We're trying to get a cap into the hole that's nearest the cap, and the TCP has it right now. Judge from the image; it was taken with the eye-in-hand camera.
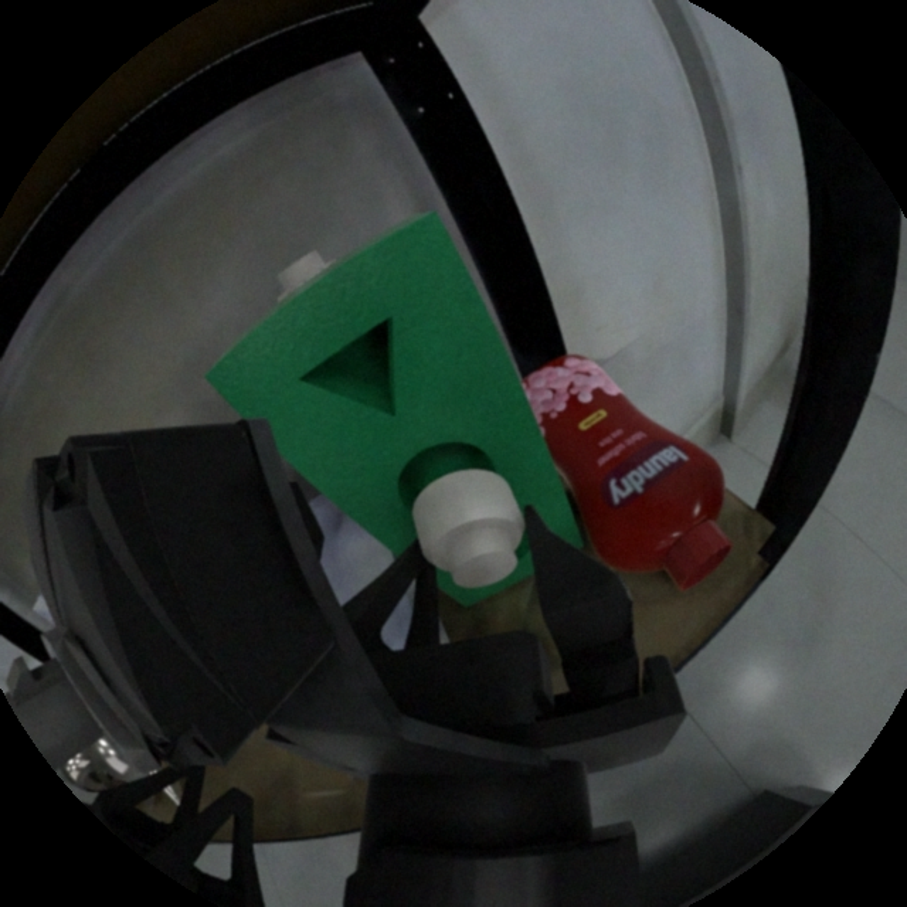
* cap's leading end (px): (463, 507)
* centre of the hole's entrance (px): (448, 484)
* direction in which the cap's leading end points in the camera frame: [-0.24, -0.65, 0.72]
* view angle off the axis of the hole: 45°
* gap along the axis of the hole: 11.9 mm
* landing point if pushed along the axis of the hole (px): (456, 489)
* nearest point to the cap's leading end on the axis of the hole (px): (454, 502)
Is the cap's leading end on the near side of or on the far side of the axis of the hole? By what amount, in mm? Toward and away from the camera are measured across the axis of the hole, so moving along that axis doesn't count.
far side, 5.0 mm
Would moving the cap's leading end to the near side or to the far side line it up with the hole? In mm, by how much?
near side, 5.0 mm
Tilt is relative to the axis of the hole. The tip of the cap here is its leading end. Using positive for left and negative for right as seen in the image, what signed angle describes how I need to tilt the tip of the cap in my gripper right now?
2°
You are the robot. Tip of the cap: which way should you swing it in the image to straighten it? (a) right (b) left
b
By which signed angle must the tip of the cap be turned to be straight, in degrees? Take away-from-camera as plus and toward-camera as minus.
+4°
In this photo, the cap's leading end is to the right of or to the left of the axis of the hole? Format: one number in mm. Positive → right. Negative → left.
2.8
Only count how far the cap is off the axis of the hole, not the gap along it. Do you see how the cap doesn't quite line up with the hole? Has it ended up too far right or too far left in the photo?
It's ended up too far right.
